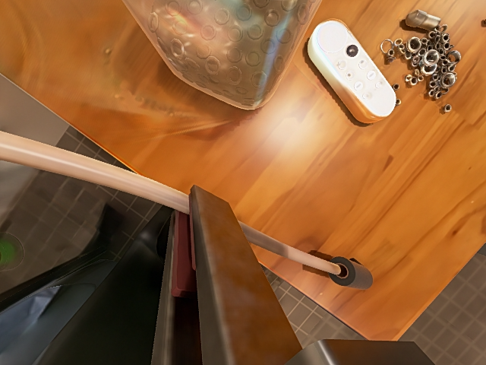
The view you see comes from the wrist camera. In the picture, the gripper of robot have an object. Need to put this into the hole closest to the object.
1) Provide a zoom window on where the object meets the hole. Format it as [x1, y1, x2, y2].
[280, 220, 380, 320]
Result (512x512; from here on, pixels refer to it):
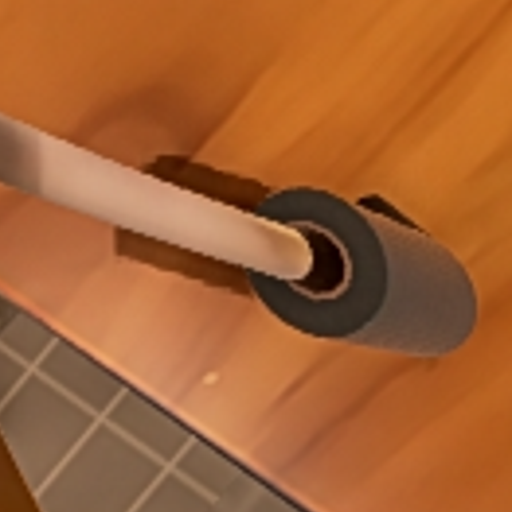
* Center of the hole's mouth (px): [310, 259]
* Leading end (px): [287, 253]
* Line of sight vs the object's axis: 25 degrees
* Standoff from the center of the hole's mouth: 16.0 mm
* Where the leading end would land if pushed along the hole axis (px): [322, 264]
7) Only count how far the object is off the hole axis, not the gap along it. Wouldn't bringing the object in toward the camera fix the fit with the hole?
No
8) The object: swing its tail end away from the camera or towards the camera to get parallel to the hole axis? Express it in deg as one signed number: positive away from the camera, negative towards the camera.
-4
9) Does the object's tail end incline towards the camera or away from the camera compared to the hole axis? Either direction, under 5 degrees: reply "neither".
neither
